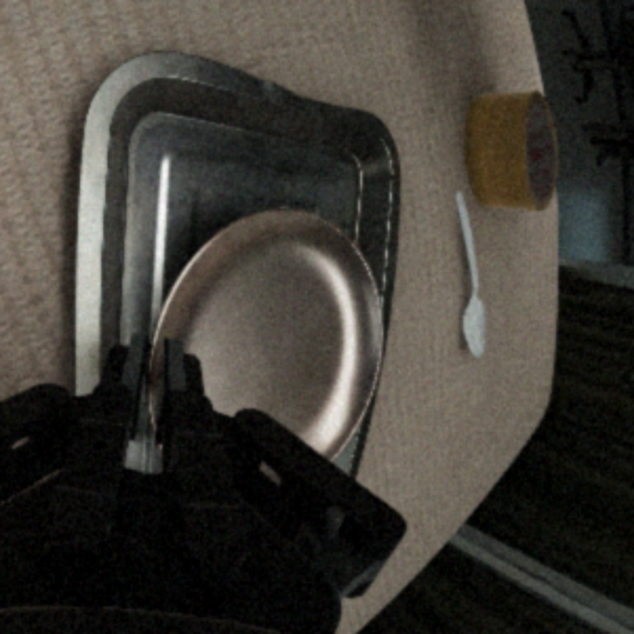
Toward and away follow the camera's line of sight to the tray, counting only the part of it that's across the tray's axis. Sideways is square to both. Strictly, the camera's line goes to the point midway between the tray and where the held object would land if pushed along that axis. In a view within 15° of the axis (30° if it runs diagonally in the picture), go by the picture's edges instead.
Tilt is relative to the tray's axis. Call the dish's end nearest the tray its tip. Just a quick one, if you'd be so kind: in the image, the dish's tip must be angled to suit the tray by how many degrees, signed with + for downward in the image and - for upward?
-4°
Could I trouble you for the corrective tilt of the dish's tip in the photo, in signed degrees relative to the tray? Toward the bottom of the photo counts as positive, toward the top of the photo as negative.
-4°
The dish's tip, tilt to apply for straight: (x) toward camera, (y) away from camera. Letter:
x
